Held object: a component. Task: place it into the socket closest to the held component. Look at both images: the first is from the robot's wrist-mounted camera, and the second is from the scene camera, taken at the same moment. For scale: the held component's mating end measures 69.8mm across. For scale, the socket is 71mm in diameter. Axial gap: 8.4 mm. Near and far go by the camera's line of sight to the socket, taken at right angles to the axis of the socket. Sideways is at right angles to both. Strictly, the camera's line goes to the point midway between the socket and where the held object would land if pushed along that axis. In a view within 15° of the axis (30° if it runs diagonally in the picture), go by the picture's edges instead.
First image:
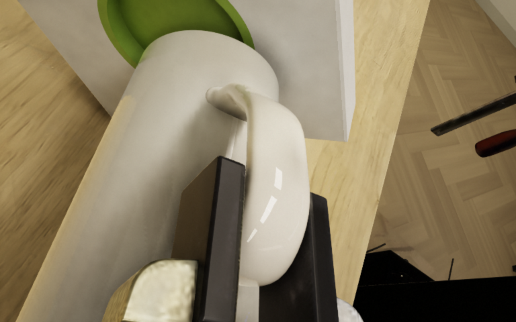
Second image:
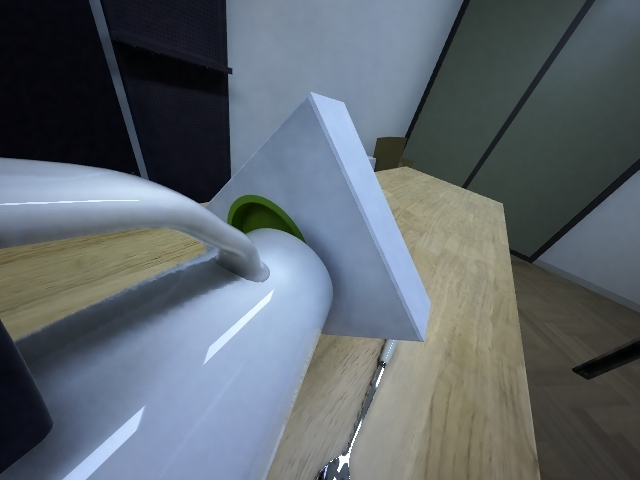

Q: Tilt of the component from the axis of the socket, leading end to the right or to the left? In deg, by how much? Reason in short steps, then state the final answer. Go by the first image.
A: Leading end at (210, 82)
50 mm back along its center line: (189, 170)
If it were straight, that would be at (170, 164)
The difference has a component of 19.8 px to the right
At about 2.34 px/mm, that's 19.8 / 2.34 = 8.5 mm
Its tail end leans asin(8.5 / 50) = 10° that way, so its leading end points to the left
Answer: left, 10°
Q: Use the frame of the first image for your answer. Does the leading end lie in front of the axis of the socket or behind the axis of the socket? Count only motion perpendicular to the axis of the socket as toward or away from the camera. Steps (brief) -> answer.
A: The first image: leading end at (210, 82), socket at (176, 42)
The second image: leading end at (282, 278), socket at (265, 253)
Let g be the gap along the axis, d the offset away from the first image's camera, and s the offset to the right in the first image
s ≈ 23.3 mm
In the first image it looks 7.0 mm out along the axis: 0.75 g + 0.65 d - 0.05 s = 7.0
In the second image it looks 18.8 mm across the axis (down is positive): 0.69 d + 0.72 s = 18.8
Solving: g = 8.3 mm, d = 2.9 mm
Answer: behind
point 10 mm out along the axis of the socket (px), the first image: (168, 55)
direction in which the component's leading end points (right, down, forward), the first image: [0.12, -0.87, 0.48]
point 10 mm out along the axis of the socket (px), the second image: (253, 259)
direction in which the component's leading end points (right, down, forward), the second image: [0.38, -0.42, 0.82]
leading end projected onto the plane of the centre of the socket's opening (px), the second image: (290, 271)
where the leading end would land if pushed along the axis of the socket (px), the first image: (216, 70)
